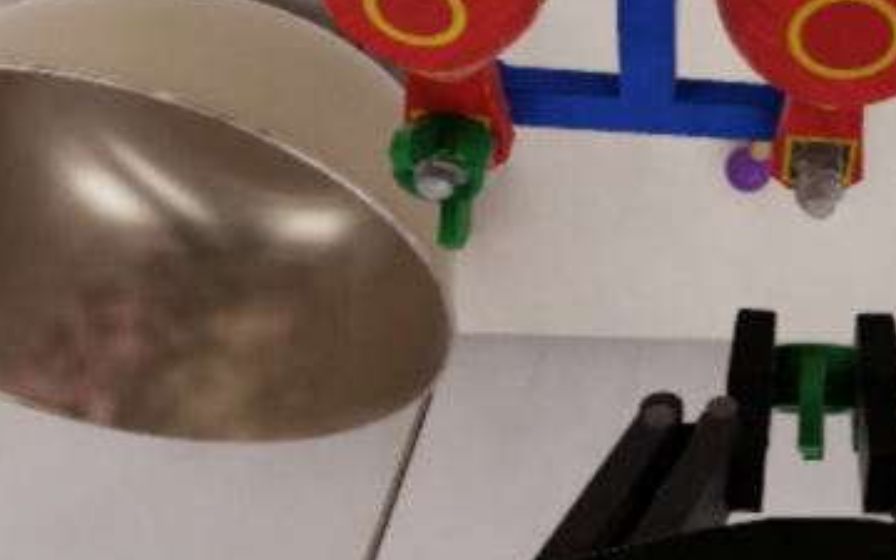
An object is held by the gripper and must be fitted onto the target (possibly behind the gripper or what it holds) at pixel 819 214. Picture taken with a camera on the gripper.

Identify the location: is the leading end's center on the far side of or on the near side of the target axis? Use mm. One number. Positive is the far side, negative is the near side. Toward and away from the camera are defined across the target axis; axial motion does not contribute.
1.9
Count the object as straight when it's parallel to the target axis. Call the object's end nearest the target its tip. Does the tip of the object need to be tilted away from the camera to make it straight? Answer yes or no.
yes
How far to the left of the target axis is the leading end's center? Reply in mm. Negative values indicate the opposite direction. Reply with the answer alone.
0.3
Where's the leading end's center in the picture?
[815, 349]
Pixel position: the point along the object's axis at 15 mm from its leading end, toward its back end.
[812, 434]
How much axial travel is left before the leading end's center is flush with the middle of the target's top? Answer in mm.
31.5 mm
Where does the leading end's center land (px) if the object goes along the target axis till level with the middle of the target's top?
[818, 219]
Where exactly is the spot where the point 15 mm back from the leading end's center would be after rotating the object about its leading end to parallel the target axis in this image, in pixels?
[813, 423]
